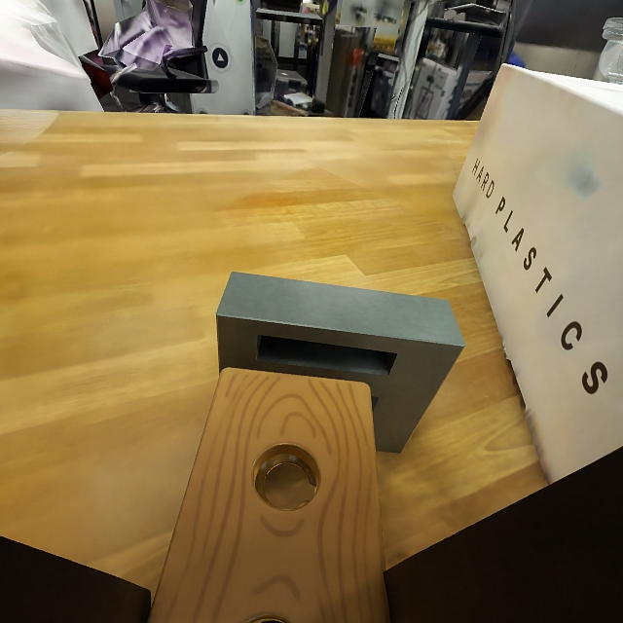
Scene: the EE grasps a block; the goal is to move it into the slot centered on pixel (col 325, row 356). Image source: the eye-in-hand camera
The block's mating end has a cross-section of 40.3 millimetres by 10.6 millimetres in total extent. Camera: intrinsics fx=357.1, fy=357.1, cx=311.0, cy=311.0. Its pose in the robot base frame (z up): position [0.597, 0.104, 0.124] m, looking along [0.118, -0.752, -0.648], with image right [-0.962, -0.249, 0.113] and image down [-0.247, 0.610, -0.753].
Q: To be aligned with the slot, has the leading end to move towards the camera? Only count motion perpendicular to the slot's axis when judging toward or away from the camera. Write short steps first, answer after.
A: Leading end at (295, 381), slot at (325, 356)
Gap along the axis ≈ 8.8 mm
Pushed straight in, it lands at (297, 357)
Its miss has a component of 2.7 px away from the camera
Scale that way ≈ 2.27 px/mm
Offset = 2.7 / 2.27 = 1.2 mm
Answer: Yes
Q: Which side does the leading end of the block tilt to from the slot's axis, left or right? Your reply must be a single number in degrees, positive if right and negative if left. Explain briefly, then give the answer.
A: Leading end at (295, 381)
30 mm back along its center line: (283, 494)
If it were straight, that would be at (284, 491)
The difference has a component of 1.5 px left
At about 4.58 px/mm, that's 1.5 / 4.58 = 0.3 mm
Its tail end leans asin(0.3 / 30) = 1° that way, so its leading end points right
Answer: 1
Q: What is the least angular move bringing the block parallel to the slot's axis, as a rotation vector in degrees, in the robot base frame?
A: [3, 1, 0]
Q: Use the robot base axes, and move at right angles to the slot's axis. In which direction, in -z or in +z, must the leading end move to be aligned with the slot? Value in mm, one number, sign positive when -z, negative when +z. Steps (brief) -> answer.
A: Move right ≈ 8.4 mm, along [-0.97, -0.21, 0.08]
Move away from the camera ≈ -1.2 mm, along [-0.08, -0.02, -1.00]
z: 8.4 × 0.08 + -1.2 × -1.0 = 1.9 mm
Answer: -1.9
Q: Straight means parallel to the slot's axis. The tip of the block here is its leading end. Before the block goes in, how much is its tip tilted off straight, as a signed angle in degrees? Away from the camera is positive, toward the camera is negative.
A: -3°
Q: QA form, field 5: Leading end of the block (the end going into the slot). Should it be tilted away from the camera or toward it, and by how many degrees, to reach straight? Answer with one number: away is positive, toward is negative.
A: 3°
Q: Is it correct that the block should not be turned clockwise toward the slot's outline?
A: No
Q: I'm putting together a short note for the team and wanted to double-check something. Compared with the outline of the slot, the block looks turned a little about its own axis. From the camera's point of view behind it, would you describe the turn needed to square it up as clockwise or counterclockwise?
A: Clockwise
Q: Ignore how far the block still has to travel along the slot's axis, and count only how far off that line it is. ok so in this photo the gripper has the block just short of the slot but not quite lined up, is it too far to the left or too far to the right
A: too far to the left
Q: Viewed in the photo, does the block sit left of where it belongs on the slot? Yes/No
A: Yes
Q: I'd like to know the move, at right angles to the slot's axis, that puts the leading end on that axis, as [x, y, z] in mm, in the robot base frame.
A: [-8.1, -1.8, 1.8]
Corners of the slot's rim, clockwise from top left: (257, 334), (398, 352), (388, 376), (256, 360)
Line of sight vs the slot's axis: 48 degrees
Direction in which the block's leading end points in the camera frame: [0.05, -0.69, 0.72]
